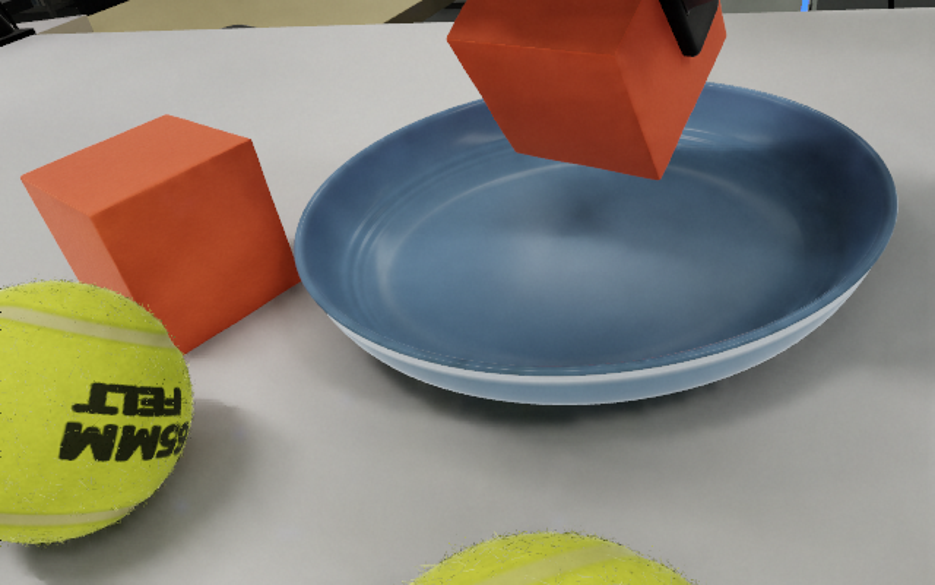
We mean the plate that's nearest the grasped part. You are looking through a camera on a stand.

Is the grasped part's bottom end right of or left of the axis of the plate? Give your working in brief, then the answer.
Leading end at (617, 96), plate at (573, 181)
Gap along the axis ≈ 17.2 mm
Pushed straight in, it lands at (619, 140)
Its miss has a component of 48.2 px right
Scale that way ≈ 2.78 px/mm
Offset = 48.2 / 2.78 = 17.3 mm
Answer: Right
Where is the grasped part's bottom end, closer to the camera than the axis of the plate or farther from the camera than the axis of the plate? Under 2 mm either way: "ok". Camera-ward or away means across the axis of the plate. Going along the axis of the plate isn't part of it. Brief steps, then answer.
Leading end at (617, 96), plate at (573, 181)
Gap along the axis ≈ 17.2 mm
Pushed straight in, it lands at (619, 140)
Its miss has a component of 36.6 px farther from the camera
Scale that way ≈ 1.2 px/mm
Offset = 36.6 / 1.2 = 30.5 mm
Answer: Farther
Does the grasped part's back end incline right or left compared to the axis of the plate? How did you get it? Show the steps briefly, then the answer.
Leading end at (617, 96)
30 mm back along its center line: (594, 40)
If it were straight, that would be at (614, 13)
The difference has a component of 21.7 px left
At about 3.01 px/mm, that's 21.7 / 3.01 = 7.2 mm
Its back end leans asin(7.2 / 30) = 14° that way, so its leading end points right
Answer: Left
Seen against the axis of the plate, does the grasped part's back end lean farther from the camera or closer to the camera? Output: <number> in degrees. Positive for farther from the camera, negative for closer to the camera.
-28
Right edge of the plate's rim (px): (871, 156)
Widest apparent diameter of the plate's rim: 587 px
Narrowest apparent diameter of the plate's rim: 280 px
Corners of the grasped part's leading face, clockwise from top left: (581, 24), (728, 35), (660, 182), (514, 153)
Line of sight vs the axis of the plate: 63°
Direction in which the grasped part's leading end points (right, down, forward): [0.42, 0.41, 0.81]
